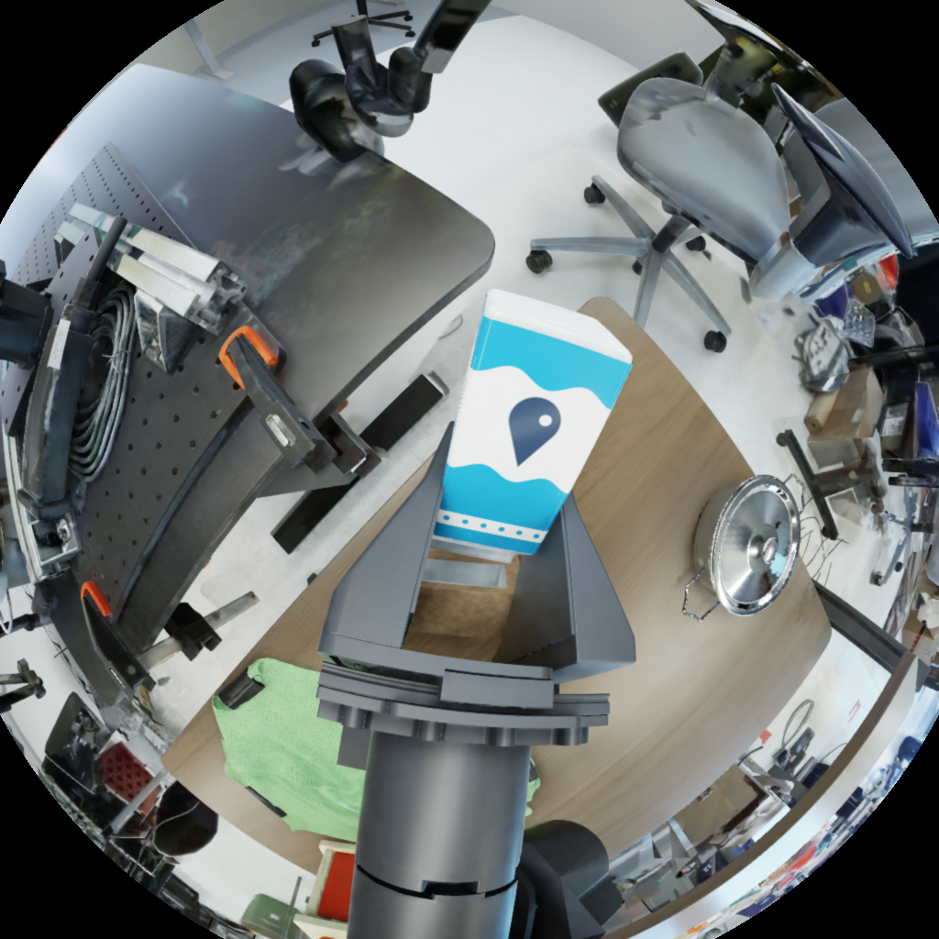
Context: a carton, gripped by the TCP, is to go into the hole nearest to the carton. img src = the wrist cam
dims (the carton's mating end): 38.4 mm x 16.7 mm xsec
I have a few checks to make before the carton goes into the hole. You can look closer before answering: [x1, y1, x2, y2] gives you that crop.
[300, 230, 720, 650]
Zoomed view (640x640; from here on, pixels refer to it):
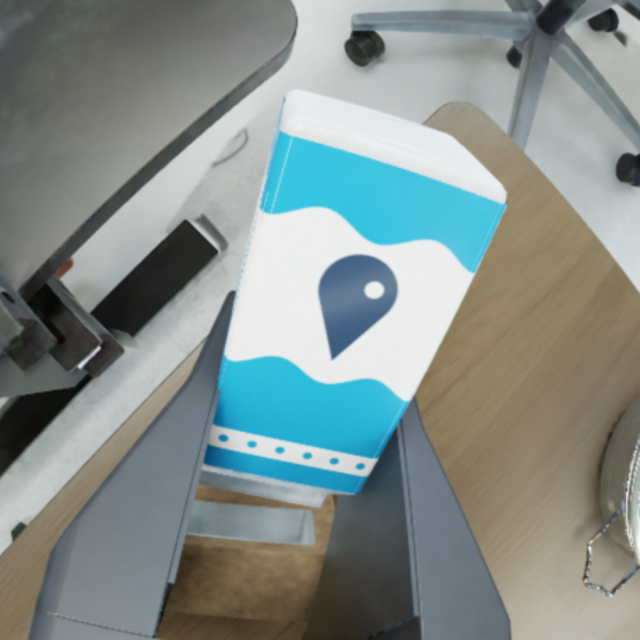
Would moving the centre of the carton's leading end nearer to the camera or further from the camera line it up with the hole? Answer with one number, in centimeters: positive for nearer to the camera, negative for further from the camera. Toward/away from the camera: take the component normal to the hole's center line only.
-0.56
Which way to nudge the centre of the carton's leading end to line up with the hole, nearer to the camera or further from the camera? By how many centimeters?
0.56 cm further
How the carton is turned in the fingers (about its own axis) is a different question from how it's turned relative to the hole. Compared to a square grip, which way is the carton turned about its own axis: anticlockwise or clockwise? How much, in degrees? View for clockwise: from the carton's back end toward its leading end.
1° clockwise
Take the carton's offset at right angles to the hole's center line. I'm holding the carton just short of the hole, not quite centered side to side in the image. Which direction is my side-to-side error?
Rightward.
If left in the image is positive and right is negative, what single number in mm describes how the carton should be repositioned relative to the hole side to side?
+2.6 mm
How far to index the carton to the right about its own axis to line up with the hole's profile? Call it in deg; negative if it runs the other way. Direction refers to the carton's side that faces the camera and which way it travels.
0
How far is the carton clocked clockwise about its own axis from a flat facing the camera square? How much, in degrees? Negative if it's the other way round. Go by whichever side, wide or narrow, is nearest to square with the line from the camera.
-13
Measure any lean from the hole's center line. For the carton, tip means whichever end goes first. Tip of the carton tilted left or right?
Left
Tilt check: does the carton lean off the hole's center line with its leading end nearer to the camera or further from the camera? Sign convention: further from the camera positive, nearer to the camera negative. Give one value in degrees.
17
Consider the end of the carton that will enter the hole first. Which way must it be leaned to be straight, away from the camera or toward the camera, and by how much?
Toward the camera, 17°
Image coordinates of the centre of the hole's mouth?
[245, 521]
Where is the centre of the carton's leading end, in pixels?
[258, 494]
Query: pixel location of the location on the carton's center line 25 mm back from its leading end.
[279, 436]
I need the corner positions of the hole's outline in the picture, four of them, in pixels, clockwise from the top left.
[186, 500], [305, 511], [309, 543], [180, 532]
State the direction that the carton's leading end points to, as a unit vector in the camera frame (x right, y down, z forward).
[-0.23, 0.77, 0.60]
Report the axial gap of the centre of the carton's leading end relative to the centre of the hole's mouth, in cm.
1.43
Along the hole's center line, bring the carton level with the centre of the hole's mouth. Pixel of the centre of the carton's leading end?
[253, 533]
